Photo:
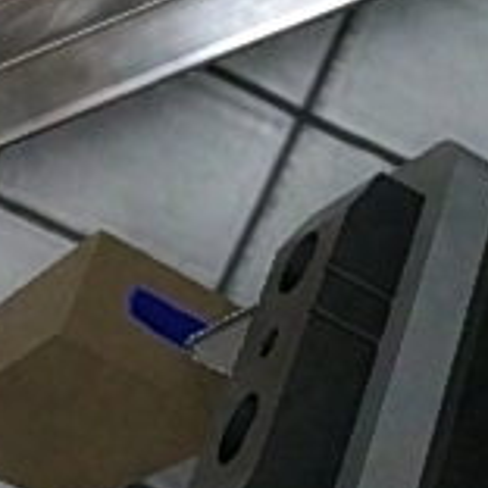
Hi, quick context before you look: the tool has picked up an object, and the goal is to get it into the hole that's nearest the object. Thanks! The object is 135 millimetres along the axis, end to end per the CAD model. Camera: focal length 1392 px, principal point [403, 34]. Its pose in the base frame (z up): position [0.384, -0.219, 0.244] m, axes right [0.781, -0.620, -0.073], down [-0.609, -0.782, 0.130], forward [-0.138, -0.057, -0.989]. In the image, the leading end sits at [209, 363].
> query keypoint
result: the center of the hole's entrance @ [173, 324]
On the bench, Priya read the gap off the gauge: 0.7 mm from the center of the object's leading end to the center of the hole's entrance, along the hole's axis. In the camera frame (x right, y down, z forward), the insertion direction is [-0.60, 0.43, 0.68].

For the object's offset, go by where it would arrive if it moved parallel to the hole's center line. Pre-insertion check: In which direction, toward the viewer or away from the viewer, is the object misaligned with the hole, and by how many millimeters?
Away from the viewer, 1.8 mm
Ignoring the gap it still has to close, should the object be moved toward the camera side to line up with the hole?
Yes
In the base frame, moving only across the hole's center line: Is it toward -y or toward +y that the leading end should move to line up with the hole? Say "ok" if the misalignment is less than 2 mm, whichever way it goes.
+y
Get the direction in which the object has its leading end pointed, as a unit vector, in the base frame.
[-0.72, -0.04, -0.69]
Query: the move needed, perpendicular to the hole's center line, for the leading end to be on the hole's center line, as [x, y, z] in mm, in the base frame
[0.0, 7.4, 0.0]
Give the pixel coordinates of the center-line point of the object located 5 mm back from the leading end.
[223, 356]
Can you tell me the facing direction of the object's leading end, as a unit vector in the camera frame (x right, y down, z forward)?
[-0.49, 0.38, 0.78]
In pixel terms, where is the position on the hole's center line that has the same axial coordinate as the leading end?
[175, 322]
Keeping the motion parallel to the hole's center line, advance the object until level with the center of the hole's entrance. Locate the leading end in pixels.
[206, 365]
